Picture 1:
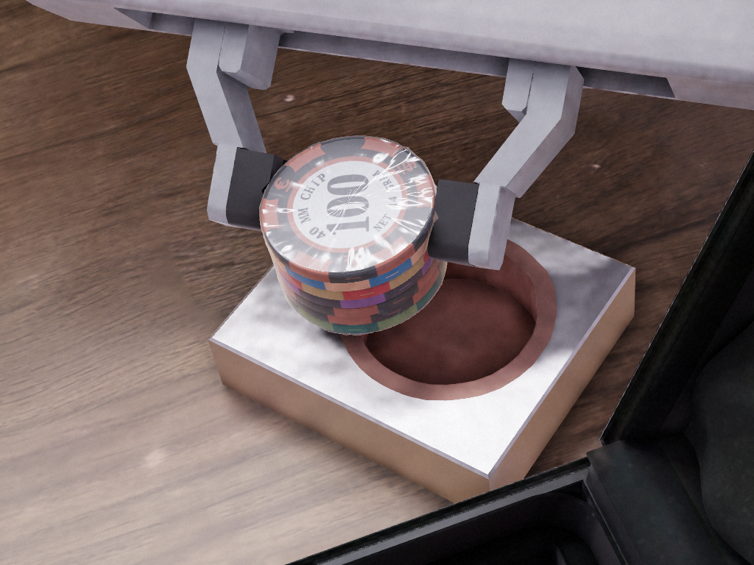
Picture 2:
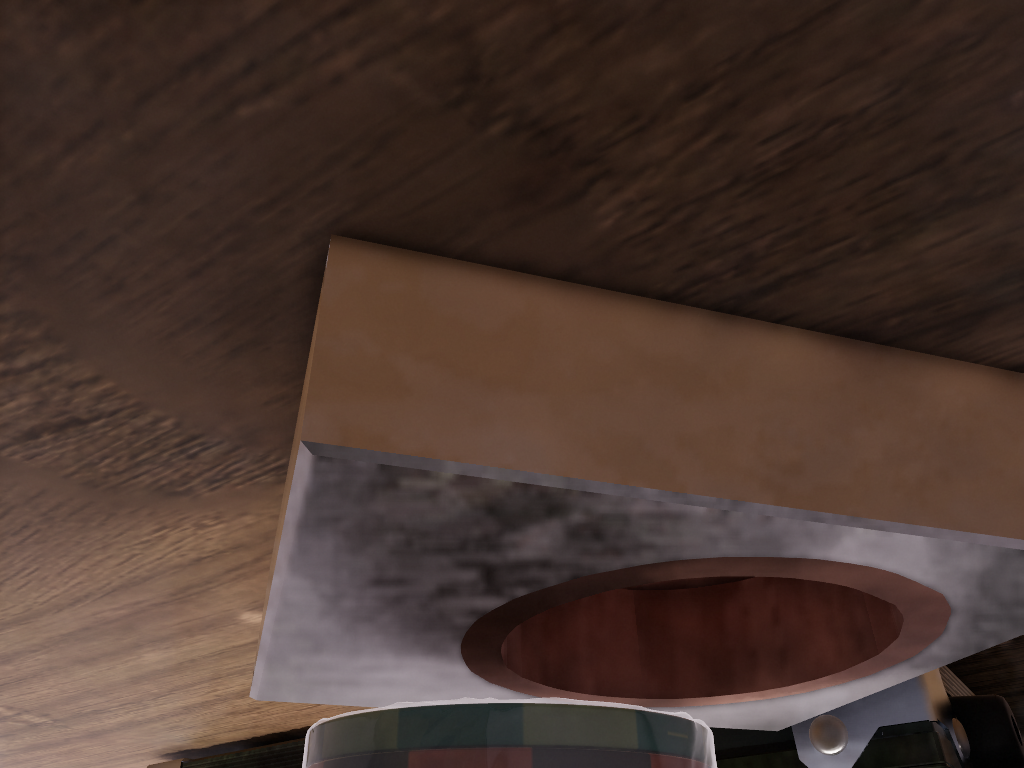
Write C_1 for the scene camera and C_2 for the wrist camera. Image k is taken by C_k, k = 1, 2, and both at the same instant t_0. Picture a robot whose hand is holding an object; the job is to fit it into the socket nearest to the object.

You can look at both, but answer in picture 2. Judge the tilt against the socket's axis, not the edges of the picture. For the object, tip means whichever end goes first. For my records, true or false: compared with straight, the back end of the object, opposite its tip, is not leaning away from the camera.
False
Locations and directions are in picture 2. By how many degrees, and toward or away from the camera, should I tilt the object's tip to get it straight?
3.9 degrees, away from the camera.
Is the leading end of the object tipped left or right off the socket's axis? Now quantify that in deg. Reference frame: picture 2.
1.1° right
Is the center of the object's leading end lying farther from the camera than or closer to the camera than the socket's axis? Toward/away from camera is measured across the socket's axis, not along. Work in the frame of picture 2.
closer
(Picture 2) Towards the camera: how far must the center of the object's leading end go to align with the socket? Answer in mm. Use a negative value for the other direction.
-5
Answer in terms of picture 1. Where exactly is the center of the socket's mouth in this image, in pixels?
(447, 310)
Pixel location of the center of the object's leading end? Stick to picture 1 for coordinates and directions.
(363, 265)
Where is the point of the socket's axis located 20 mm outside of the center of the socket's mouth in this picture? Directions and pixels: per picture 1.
(440, 257)
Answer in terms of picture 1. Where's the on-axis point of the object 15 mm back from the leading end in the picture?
(353, 228)
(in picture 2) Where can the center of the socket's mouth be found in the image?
(696, 649)
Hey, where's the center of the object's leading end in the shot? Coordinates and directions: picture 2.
(509, 729)
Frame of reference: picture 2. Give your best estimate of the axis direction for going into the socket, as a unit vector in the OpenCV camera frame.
[-0.01, -0.82, 0.57]
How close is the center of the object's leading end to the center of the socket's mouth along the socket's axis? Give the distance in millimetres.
9 mm
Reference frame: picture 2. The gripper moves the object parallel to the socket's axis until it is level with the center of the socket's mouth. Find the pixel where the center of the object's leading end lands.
(508, 644)
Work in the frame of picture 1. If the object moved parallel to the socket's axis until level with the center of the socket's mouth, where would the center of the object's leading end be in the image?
(367, 288)
